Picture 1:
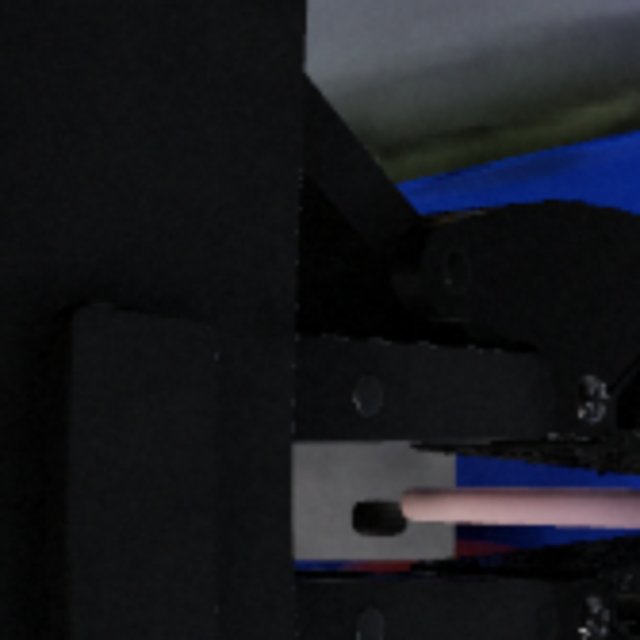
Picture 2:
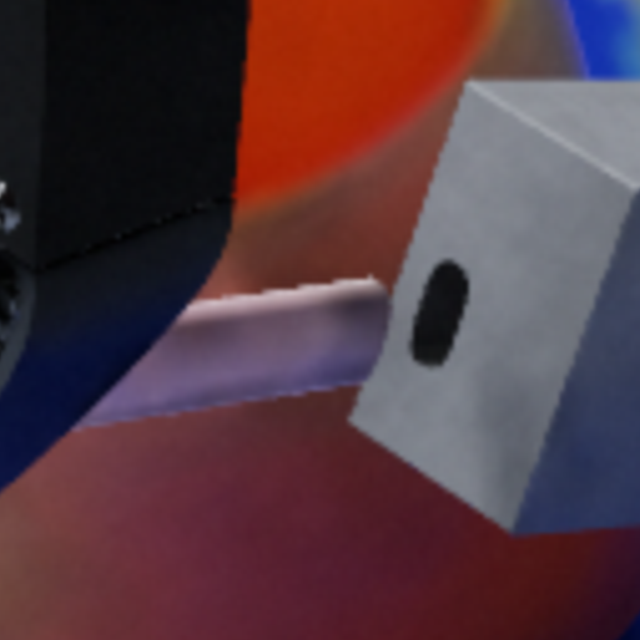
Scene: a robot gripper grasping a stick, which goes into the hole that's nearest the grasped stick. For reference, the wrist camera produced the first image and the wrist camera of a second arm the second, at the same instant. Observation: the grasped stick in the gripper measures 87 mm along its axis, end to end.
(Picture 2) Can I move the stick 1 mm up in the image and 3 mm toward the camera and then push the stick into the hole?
No. That move goes the wrong way. Swing the stick's tail end 3.9 deg up in the image, pivoting on its leading end. Move the stick 1 mm up in the image and 3 mm away from the camera. Then slide it straight in.
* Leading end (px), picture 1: (421, 503)
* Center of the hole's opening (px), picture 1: (379, 518)
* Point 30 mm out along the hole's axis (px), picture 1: (472, 527)
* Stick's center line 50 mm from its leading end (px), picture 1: (619, 507)
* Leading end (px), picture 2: (374, 329)
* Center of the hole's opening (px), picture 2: (439, 315)
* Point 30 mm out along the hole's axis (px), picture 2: (262, 323)
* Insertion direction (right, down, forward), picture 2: [0.71, -0.17, 0.69]
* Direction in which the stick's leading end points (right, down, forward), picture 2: [0.70, -0.23, 0.67]
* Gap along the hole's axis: 15 mm
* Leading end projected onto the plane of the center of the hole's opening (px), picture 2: (459, 325)
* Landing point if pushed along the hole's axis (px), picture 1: (378, 500)
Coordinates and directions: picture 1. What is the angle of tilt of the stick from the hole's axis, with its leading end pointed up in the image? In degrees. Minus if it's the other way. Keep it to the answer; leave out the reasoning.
-1.8
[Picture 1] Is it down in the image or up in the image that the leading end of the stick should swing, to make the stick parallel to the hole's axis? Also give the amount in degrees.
Up, 1.8 deg
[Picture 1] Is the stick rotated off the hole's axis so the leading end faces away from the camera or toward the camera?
Toward
